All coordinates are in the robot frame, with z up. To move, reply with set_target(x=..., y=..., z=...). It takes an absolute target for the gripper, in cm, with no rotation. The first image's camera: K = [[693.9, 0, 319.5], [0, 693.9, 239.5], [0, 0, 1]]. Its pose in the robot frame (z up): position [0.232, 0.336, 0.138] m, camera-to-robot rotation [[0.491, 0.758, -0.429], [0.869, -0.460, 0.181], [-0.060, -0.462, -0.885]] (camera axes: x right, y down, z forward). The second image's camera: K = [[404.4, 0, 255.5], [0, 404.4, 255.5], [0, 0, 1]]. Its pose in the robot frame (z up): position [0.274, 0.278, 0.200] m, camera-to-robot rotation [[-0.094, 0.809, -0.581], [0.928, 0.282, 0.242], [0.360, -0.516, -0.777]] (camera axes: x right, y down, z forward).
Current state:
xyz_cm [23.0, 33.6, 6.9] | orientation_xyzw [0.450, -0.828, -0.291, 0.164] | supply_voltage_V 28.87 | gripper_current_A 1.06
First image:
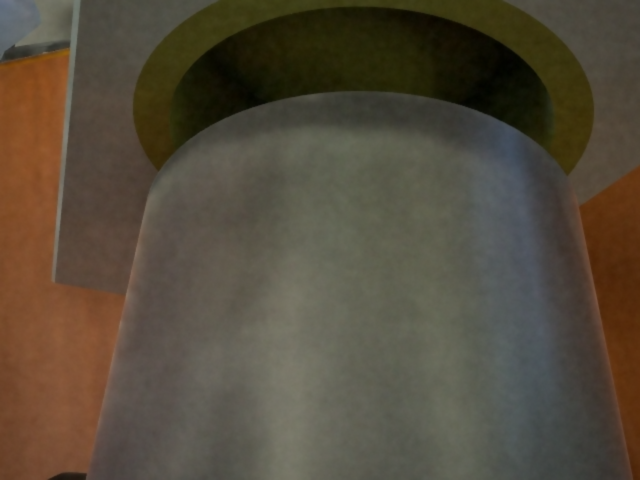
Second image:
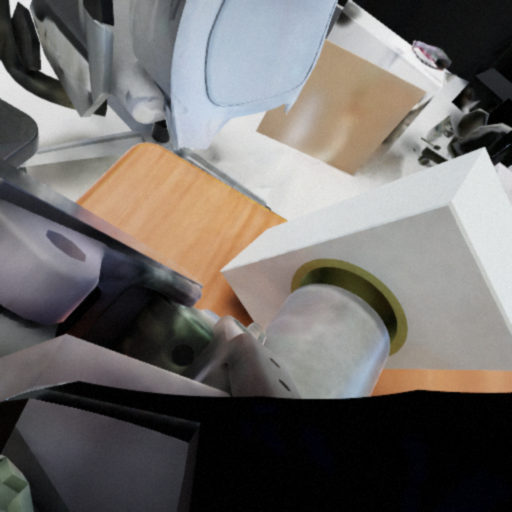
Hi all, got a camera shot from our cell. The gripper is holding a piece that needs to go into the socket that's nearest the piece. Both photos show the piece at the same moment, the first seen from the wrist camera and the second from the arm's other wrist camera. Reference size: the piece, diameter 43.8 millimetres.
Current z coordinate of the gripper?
6.9
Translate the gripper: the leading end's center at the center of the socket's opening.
set_target(x=21.7, y=34.3, z=6.6)
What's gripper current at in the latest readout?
1.06 A
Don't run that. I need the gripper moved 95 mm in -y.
set_target(x=23.0, y=24.1, z=6.9)
